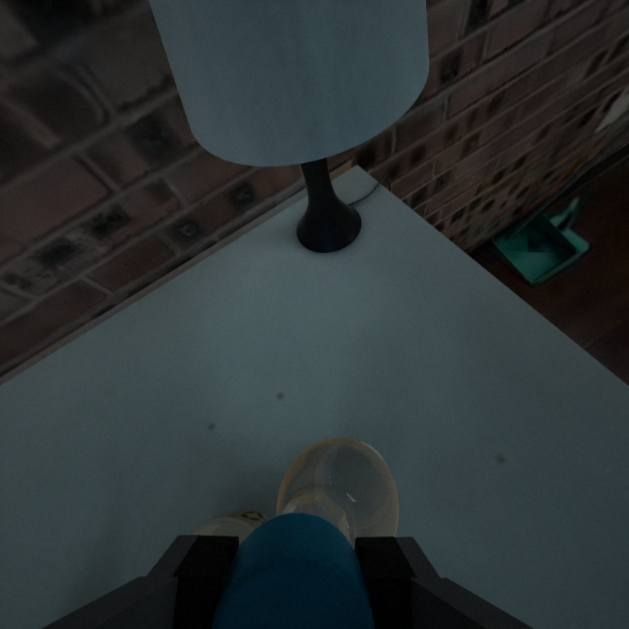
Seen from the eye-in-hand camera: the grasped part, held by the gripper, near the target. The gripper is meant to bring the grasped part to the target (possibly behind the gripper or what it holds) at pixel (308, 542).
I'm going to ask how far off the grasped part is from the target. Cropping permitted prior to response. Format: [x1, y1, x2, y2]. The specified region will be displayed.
[170, 379, 420, 629]
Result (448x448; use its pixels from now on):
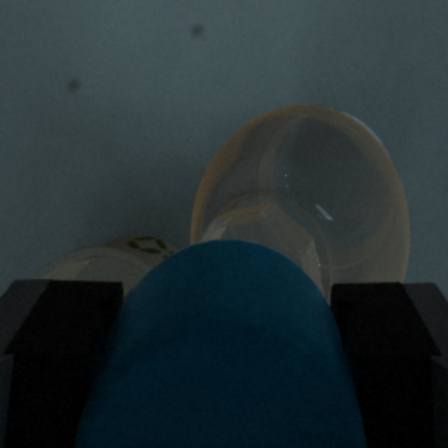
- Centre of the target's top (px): (247, 293)
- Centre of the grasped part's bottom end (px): (224, 361)
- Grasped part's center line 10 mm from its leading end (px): (222, 435)
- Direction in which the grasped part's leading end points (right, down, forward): [-0.04, 0.12, 0.99]
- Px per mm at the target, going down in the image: 7.0
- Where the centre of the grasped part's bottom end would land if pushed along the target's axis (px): (263, 297)
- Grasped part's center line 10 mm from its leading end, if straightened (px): (201, 398)
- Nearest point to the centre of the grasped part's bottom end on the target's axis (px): (203, 355)

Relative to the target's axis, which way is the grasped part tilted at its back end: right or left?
Right

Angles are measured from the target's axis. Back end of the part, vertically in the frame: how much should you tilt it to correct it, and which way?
18°, up
